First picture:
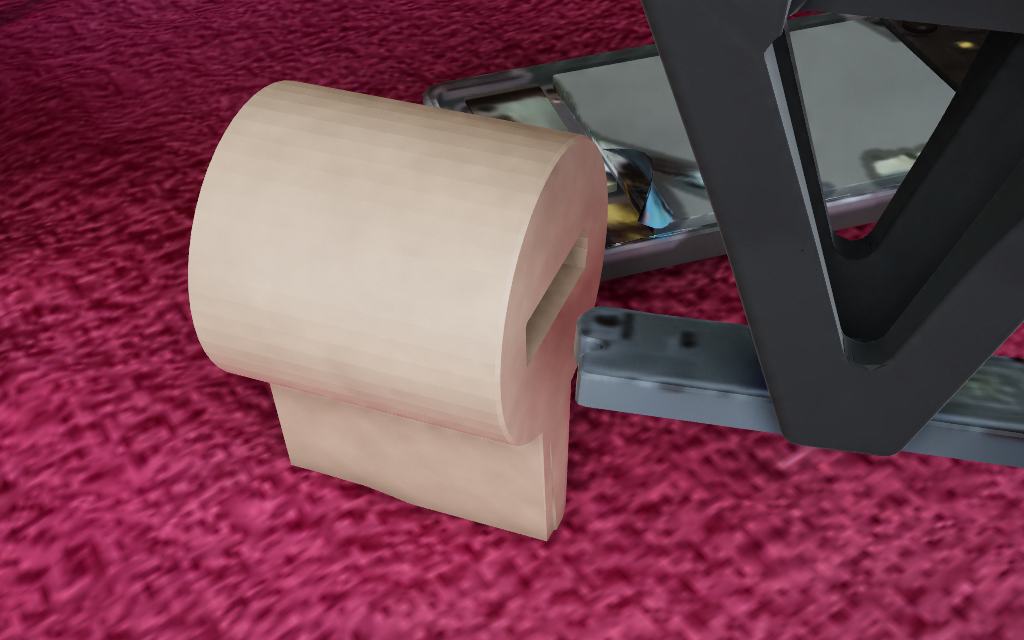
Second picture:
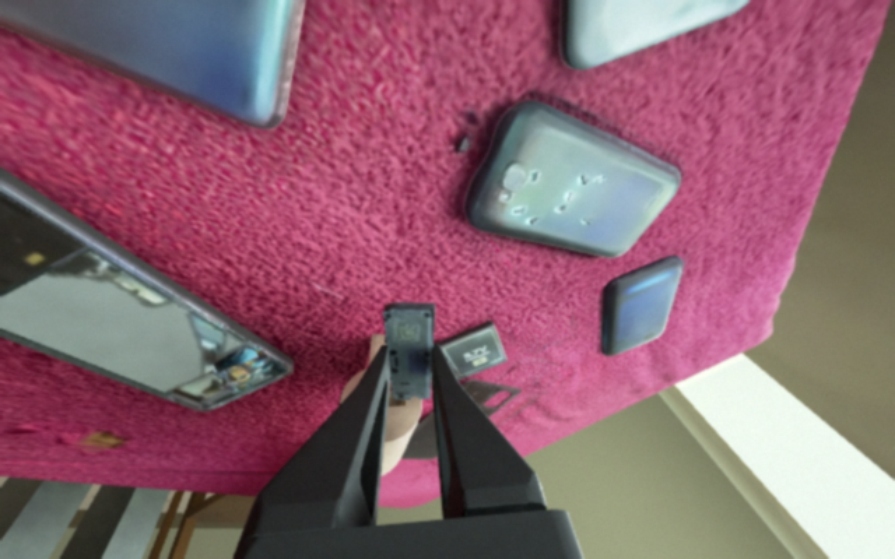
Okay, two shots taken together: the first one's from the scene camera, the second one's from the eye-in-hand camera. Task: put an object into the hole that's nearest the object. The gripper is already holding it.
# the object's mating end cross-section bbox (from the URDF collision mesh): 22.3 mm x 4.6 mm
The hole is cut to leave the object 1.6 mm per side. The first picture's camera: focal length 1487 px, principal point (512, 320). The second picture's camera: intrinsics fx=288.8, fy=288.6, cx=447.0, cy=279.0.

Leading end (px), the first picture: (572, 350)
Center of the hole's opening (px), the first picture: (558, 292)
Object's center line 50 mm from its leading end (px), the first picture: (952, 399)
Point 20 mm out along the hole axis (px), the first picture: (693, 322)
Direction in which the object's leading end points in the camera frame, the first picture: [-0.99, -0.13, 0.08]
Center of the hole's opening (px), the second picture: (382, 400)
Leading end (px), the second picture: (411, 397)
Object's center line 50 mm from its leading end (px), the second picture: (409, 332)
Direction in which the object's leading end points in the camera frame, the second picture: [-0.05, 0.82, 0.58]
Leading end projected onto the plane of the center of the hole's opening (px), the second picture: (409, 404)
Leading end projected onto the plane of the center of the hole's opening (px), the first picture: (520, 338)

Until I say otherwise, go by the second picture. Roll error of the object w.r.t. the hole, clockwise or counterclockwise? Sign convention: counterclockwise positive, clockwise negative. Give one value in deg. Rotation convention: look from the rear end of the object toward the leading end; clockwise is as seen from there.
-14

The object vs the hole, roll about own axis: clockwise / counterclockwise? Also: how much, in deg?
Clockwise, 14°

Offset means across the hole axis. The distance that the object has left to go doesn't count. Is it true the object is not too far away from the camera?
No

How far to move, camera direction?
3 mm toward the camera.

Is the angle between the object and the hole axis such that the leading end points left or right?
Right

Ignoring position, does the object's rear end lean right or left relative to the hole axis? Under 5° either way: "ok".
Left

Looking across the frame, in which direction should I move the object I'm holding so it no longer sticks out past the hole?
To the left.

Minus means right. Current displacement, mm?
-15 mm

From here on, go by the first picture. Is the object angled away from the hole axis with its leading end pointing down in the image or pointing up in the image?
Down

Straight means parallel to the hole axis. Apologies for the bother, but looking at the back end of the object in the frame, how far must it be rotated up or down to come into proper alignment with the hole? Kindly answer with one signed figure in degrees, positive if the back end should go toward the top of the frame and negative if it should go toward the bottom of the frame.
-6°

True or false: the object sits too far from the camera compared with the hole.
False

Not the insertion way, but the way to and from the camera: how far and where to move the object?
13 mm farther from the camera

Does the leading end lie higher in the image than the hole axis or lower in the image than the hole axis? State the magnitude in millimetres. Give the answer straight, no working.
Lower, 7 mm

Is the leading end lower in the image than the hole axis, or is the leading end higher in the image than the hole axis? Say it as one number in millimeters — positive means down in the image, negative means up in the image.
7
